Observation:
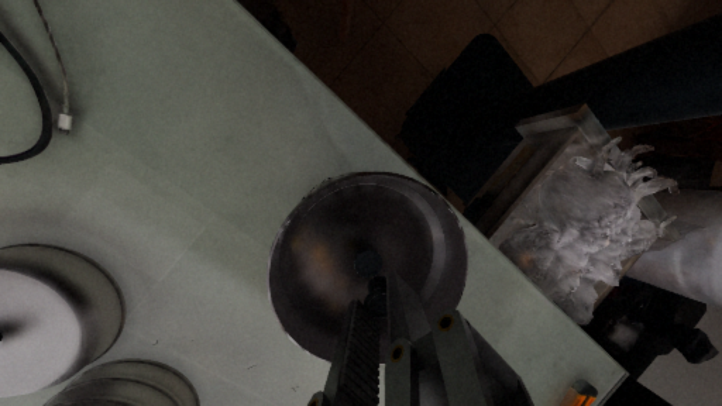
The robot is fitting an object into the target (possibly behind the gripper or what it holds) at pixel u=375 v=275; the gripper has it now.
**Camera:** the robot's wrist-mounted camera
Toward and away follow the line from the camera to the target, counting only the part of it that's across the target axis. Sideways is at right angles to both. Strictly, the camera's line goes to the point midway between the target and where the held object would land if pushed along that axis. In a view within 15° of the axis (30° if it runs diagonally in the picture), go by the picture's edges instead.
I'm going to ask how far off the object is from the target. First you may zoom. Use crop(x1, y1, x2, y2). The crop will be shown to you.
crop(170, 66, 510, 406)
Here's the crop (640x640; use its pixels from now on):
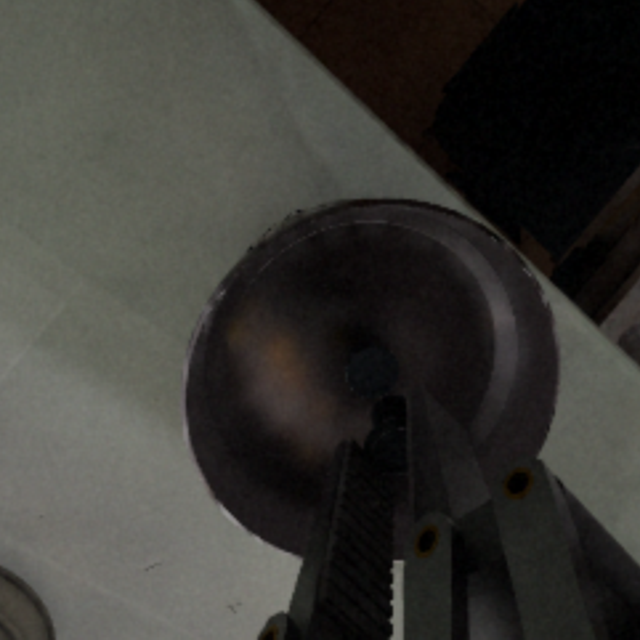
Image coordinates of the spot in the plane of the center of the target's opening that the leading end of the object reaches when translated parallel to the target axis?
(384, 395)
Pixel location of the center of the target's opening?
(386, 394)
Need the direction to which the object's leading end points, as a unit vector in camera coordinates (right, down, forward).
[-0.09, -0.41, 0.91]
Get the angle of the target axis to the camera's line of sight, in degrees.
30°
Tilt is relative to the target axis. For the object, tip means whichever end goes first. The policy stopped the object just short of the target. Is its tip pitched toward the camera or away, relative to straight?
Its tip is pitched toward the camera.
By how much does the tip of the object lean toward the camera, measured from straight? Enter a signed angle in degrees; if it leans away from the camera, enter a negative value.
13°
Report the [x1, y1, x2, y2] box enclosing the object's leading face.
[370, 394, 413, 428]
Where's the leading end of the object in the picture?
(392, 411)
